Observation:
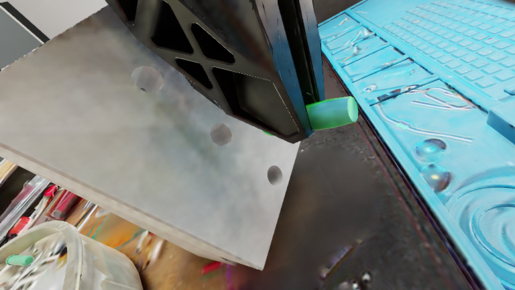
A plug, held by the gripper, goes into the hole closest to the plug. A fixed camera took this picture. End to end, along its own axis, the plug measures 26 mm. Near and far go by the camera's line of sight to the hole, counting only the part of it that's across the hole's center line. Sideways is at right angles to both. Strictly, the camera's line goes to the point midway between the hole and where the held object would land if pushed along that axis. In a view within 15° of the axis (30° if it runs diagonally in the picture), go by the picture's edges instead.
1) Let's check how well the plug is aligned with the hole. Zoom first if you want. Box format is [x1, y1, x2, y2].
[150, 40, 370, 260]
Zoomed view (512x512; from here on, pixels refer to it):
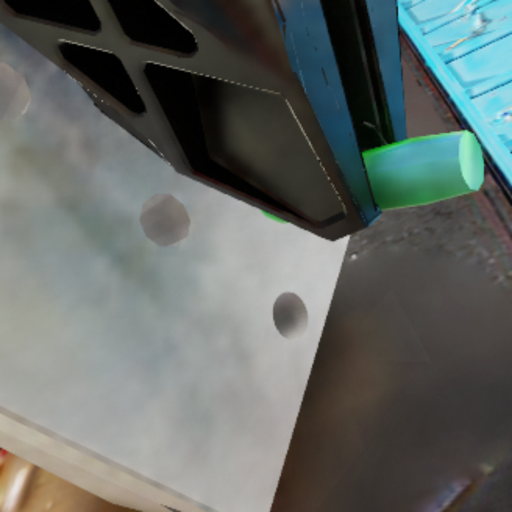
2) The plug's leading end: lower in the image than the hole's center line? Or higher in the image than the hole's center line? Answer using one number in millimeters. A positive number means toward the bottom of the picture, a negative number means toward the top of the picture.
5
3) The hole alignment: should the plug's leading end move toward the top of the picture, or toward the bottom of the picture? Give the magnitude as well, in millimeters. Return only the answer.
up, 5 mm
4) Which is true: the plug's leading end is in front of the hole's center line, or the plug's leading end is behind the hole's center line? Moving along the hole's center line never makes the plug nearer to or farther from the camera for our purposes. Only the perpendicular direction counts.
behind
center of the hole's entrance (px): (165, 220)
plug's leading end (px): (271, 202)
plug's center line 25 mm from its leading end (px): (456, 165)
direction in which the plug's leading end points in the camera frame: [-0.69, 0.08, 0.72]
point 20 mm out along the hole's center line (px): (237, 179)
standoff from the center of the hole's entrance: 23 mm
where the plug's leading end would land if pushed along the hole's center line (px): (183, 243)
